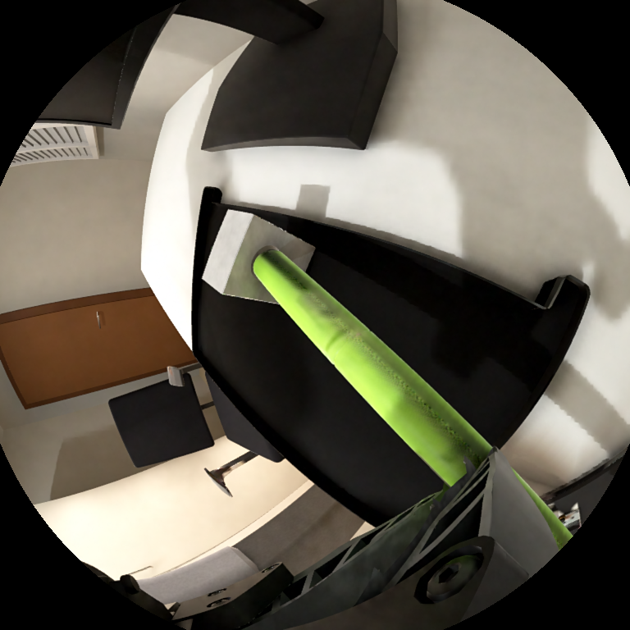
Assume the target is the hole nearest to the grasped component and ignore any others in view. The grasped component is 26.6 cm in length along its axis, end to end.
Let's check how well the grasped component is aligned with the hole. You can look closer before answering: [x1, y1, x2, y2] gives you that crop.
[210, 150, 410, 350]
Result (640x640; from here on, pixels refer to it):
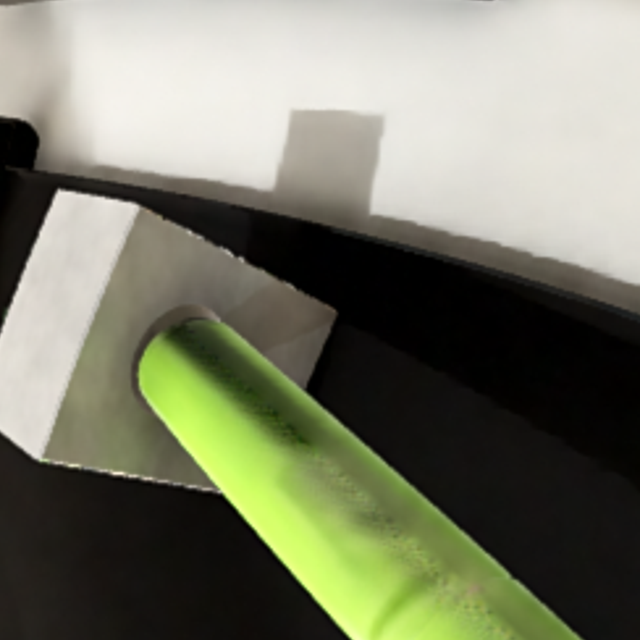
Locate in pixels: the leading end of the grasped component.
[184, 362]
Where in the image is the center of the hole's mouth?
[180, 362]
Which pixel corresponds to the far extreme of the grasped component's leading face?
[219, 379]
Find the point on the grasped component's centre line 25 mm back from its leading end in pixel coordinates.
[257, 436]
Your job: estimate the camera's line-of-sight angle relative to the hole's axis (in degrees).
42
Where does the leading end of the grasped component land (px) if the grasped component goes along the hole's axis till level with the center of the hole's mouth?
[175, 358]
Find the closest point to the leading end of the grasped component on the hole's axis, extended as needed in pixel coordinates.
[189, 366]
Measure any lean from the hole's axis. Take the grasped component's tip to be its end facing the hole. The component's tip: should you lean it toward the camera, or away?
toward
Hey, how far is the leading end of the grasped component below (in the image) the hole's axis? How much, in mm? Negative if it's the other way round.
0
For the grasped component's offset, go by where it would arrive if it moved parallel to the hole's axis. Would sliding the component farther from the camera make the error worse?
No
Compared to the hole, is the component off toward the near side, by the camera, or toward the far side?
Toward the near side, 1 mm.
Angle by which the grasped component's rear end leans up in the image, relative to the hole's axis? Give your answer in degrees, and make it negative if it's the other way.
-13
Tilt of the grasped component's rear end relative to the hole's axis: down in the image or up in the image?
down
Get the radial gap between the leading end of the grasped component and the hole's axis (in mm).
2
